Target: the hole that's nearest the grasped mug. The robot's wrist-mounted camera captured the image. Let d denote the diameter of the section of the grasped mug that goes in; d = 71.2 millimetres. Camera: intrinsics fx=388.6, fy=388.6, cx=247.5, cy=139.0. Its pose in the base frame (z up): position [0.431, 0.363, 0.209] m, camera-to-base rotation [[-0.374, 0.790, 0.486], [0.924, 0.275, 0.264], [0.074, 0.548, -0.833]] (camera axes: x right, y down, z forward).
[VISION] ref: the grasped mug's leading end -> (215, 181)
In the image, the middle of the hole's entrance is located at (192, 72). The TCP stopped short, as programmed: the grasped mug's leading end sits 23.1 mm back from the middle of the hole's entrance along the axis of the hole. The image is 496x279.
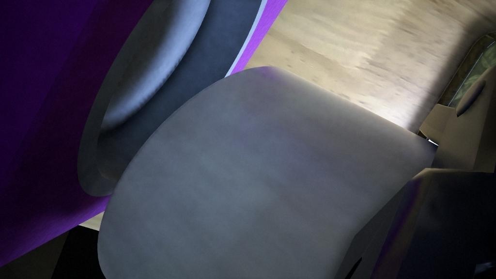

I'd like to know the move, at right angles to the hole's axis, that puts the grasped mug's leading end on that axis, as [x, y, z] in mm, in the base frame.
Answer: [-15.9, 7.4, -11.1]
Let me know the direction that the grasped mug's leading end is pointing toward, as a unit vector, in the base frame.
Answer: [0.06, -0.68, -0.73]
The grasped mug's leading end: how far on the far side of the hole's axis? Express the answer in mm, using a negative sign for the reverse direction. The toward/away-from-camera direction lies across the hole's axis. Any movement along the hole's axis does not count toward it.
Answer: -2.7
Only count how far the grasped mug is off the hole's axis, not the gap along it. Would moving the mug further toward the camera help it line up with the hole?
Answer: No
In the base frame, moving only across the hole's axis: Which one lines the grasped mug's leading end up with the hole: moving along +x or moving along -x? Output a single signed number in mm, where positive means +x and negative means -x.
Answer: -15.9
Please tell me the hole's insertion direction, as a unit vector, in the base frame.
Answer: [-0.11, -0.89, -0.45]
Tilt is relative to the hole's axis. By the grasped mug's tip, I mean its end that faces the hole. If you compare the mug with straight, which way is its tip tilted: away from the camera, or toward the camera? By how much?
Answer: Away from the camera, 23 degrees
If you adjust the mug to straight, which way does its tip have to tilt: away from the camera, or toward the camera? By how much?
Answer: Toward the camera, 23 degrees
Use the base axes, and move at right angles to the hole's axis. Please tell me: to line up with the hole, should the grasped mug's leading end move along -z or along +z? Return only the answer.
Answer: -z
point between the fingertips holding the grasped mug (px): (365, 261)
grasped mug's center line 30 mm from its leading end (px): (302, 259)
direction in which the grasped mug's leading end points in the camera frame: [-0.70, -0.54, 0.46]
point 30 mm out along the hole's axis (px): (281, 134)
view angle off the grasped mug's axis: 63°
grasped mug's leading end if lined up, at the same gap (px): (260, 119)
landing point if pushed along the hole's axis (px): (146, 131)
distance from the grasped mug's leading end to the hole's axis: 20.8 mm
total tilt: 23°
